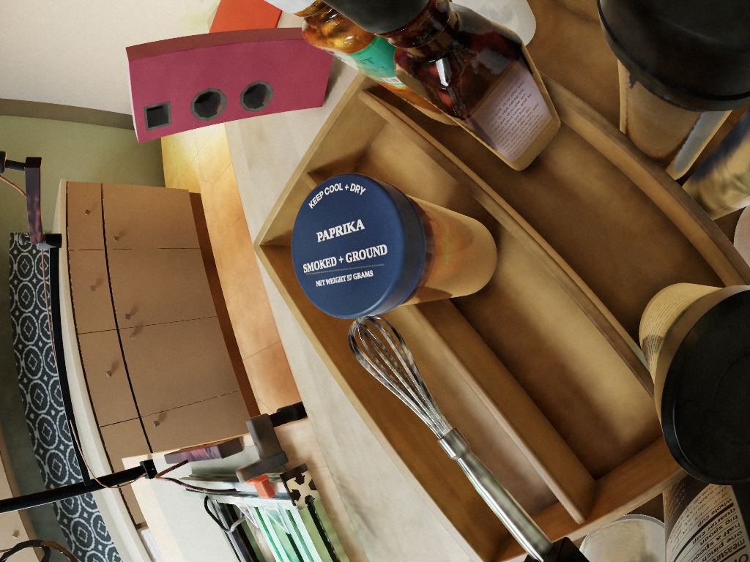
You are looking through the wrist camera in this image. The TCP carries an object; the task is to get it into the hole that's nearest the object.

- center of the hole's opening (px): (208, 104)
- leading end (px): (358, 319)
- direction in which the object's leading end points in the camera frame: [-0.57, -0.70, 0.42]
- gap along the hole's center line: 191 mm
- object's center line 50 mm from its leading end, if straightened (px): (436, 423)
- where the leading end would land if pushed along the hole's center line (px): (208, 101)
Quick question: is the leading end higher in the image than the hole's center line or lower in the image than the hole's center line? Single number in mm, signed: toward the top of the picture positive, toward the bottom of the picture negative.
2
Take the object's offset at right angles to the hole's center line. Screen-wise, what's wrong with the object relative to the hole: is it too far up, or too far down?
It's too far up on the screen.
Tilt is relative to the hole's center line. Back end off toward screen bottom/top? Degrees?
Toward screen top, 3°
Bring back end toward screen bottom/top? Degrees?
Toward screen bottom, 3°
